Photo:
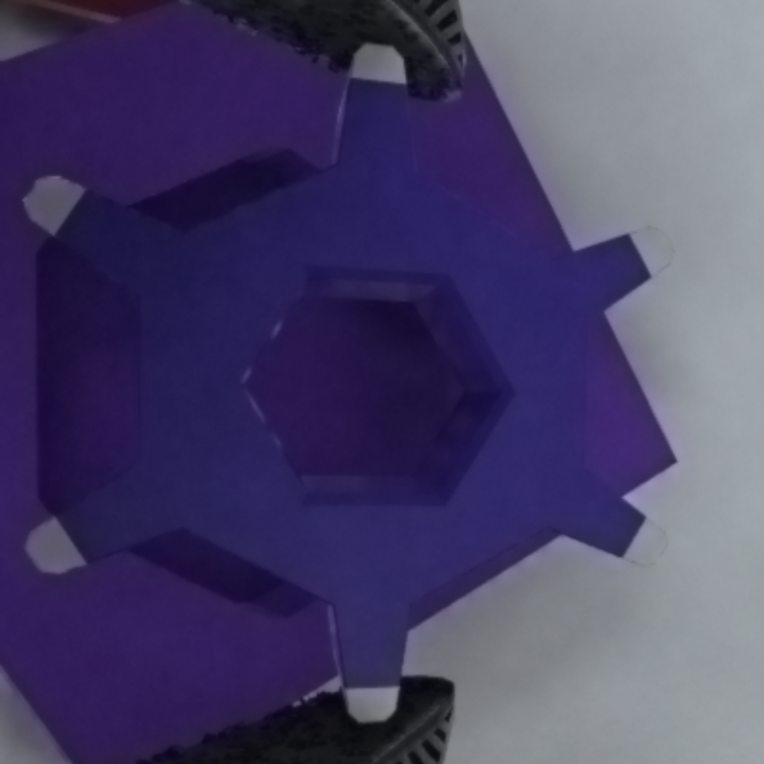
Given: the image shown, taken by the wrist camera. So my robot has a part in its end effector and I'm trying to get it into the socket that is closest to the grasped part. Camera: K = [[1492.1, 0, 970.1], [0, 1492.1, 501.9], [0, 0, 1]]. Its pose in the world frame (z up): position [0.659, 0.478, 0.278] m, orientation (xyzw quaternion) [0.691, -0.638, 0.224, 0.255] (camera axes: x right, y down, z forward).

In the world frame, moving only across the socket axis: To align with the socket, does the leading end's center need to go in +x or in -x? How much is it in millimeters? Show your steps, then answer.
Move right ≈ 5.6 mm, along [0.11, -0.99, 0.00]
Move down in the image ≈ 0.0 mm, along [-0.99, -0.11, 0.00]
x: 5.6 × 0.11 + 0.0 × -0.99 = 0.6 mm
Answer: +x, 0.6 mm

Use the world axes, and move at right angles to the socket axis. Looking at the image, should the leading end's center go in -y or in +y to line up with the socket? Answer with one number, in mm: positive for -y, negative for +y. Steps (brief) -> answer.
Move right ≈ 5.6 mm, along [0.11, -0.99, 0.00]
Move down in the image ≈ 0.0 mm, along [-0.99, -0.11, 0.00]
y: 5.6 × -0.99 + 0.0 × -0.11 = -5.5 mm
Answer: 5.5

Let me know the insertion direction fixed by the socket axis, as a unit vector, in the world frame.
[0.00, 0.00, -1.00]

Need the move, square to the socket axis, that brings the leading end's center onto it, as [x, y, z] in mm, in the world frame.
[0.6, -5.5, 0.0]

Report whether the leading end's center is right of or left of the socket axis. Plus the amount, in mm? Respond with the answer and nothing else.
left, 5.6 mm

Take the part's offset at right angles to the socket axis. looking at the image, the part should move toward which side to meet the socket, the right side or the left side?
the right side

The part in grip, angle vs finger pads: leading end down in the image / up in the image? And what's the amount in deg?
0°

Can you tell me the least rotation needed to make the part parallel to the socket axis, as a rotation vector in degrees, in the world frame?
[14, 1, 0]

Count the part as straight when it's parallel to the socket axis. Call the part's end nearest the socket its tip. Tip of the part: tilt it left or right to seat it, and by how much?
Left by 14°

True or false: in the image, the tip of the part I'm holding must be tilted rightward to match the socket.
False

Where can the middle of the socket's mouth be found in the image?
(279, 385)

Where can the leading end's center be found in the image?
(356, 387)

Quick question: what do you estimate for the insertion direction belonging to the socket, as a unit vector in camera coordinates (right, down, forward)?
[-0.63, -0.07, 0.77]

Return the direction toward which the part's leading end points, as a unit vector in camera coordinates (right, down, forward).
[-0.42, -0.07, 0.90]

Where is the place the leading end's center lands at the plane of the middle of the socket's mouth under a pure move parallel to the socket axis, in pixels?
(241, 385)

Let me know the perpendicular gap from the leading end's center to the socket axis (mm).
5.6 mm
